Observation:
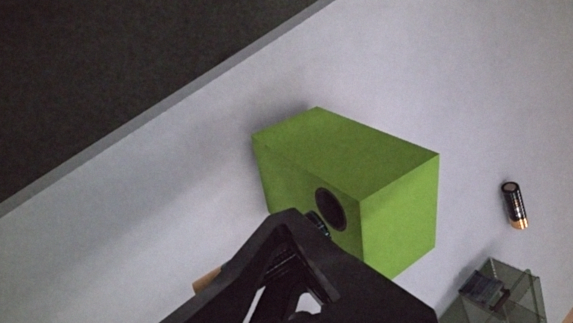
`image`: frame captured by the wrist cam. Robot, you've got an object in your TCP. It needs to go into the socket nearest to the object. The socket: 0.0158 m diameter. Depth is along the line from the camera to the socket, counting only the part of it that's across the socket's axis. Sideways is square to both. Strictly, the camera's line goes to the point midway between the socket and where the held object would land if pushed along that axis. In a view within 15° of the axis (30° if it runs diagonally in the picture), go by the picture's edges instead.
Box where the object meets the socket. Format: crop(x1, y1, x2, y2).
crop(270, 150, 400, 280)
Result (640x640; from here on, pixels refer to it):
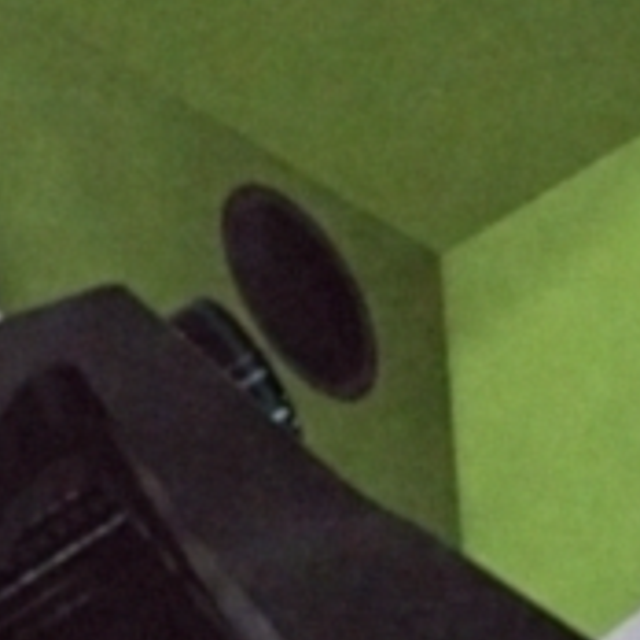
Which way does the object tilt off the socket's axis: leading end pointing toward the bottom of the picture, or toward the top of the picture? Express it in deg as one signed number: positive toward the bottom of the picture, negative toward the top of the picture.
-1
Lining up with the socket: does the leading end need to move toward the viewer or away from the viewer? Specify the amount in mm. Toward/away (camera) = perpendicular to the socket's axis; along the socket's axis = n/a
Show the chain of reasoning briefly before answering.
Leading end at (254, 372), socket at (296, 293)
Gap along the axis ≈ 8.2 mm
Pushed straight in, it lands at (338, 321)
Its miss has a component of 20.8 px toward the viewer
Scale that way ≈ 6.02 px/mm
Offset = 20.8 / 6.02 = 3.5 mm
=> 3.5 mm away
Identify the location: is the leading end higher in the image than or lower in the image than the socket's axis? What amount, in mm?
3.5 mm lower
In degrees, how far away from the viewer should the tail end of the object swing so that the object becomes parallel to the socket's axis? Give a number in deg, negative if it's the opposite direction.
-11
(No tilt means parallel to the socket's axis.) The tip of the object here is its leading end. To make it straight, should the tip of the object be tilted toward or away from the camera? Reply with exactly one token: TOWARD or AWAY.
AWAY
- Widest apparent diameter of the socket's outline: 206 px
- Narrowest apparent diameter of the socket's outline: 92 px
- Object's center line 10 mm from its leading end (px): (141, 444)
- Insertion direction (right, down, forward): [0.82, -0.40, 0.42]
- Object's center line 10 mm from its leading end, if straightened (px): (145, 438)
